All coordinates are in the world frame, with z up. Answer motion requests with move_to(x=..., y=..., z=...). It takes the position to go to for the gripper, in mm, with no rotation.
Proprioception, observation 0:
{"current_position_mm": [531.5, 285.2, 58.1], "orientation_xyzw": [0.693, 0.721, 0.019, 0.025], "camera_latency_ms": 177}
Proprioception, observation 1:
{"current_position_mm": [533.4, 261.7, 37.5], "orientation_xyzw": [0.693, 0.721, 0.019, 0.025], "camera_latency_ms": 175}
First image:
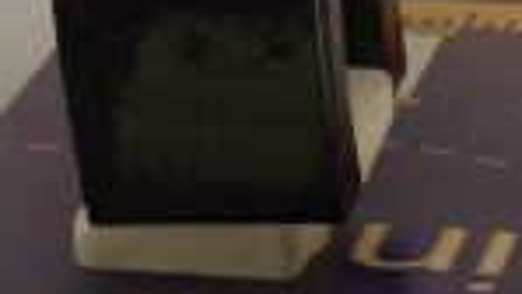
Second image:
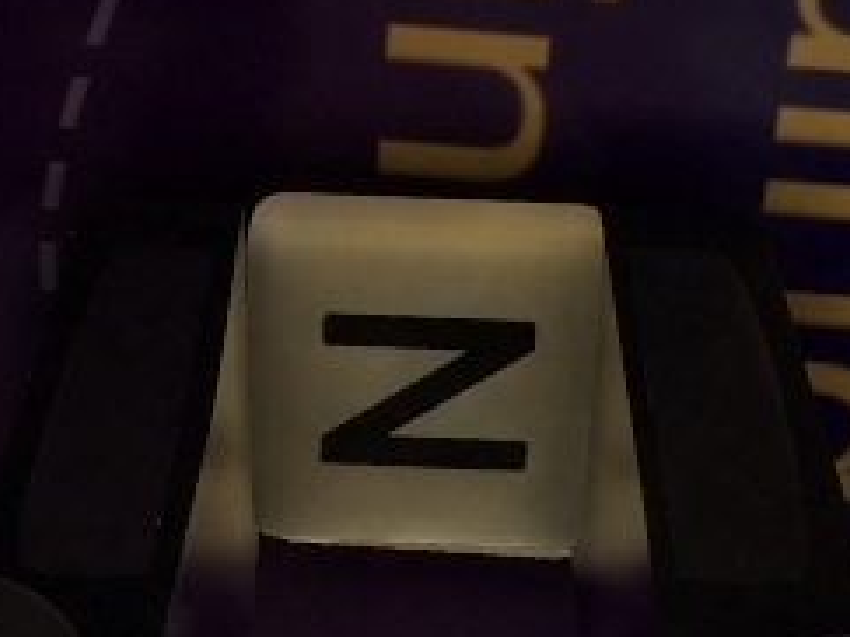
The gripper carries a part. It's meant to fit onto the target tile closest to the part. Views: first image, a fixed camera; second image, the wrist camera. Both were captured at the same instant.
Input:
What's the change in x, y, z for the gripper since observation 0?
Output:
[1.9, -23.5, -20.6]
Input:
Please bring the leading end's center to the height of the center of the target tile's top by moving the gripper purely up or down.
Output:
move_to(x=533.4, y=261.7, z=34.8)
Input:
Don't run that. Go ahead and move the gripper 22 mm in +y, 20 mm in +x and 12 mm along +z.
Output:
move_to(x=553.4, y=283.7, z=49.5)
